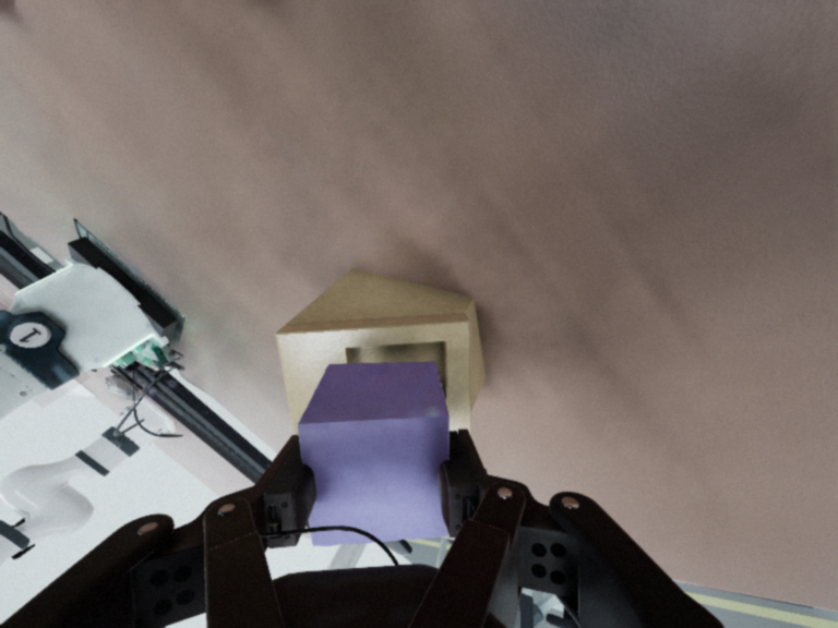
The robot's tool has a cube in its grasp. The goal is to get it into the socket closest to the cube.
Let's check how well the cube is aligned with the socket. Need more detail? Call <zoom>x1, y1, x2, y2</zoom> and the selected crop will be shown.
<zoom>270, 290, 540, 560</zoom>
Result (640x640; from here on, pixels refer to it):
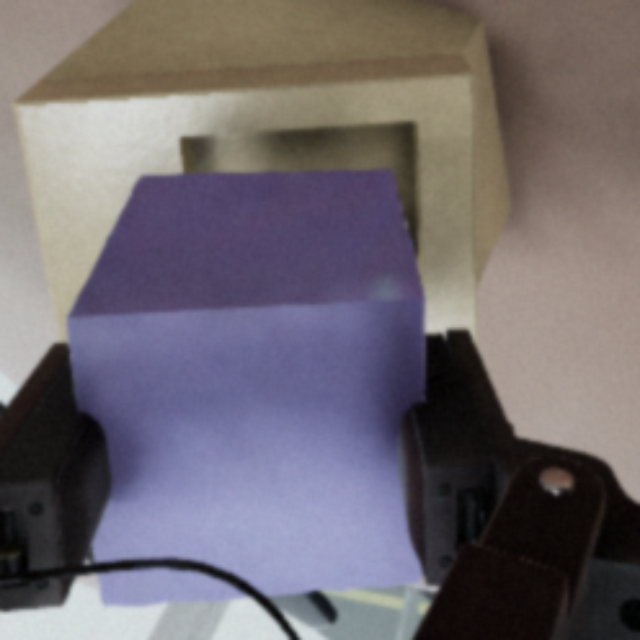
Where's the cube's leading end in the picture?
[270, 278]
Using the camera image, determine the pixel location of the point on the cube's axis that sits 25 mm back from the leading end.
[265, 340]
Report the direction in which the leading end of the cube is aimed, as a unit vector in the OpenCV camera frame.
[-0.06, -0.25, 0.97]
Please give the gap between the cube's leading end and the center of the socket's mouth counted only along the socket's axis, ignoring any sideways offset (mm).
26.4
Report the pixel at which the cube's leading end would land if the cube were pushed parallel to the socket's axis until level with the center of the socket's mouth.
[277, 225]
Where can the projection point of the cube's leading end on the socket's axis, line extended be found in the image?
[304, 285]
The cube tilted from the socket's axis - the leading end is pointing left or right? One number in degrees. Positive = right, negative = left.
-1
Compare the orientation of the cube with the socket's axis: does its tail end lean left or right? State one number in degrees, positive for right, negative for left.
1
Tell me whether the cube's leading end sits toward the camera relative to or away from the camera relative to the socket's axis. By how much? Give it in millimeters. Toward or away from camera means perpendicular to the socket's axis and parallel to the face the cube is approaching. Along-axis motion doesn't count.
1.4 mm toward
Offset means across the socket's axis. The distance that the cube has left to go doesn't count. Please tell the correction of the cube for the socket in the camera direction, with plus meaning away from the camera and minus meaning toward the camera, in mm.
+1.4 mm
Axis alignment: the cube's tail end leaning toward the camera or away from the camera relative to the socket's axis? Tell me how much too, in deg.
2 degrees toward
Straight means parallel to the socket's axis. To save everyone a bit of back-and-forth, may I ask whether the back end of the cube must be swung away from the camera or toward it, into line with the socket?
Away
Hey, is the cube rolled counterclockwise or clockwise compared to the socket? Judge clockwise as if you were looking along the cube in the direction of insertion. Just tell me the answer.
clockwise
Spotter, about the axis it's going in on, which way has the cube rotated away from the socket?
Clockwise
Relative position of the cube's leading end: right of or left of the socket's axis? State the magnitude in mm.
8.4 mm left
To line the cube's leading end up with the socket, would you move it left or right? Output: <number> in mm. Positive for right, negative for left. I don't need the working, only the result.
8.4
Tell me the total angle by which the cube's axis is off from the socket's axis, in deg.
2
